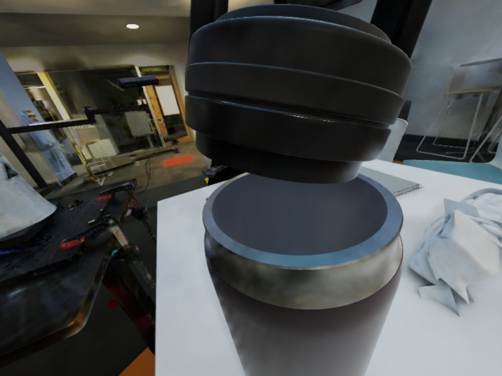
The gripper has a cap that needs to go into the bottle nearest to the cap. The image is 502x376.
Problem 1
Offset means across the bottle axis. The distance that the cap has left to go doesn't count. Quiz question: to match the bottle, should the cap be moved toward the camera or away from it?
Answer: Toward it
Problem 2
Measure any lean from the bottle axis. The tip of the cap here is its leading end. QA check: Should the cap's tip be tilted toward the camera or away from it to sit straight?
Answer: The tip should be tilted 3° away from the camera.
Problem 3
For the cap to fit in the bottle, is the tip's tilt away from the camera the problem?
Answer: No
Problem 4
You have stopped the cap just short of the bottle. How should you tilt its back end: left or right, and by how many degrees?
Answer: Left, 16°
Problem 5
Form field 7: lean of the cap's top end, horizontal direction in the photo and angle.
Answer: Right, 16°
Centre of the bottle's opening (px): [289, 193]
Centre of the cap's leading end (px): [274, 151]
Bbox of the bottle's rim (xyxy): [212, 165, 387, 255]
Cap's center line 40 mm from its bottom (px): [297, 43]
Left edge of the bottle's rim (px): [215, 196]
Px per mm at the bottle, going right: 2.3
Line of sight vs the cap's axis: 78 deg
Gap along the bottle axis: 17.0 mm
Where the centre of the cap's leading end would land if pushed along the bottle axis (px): [276, 184]
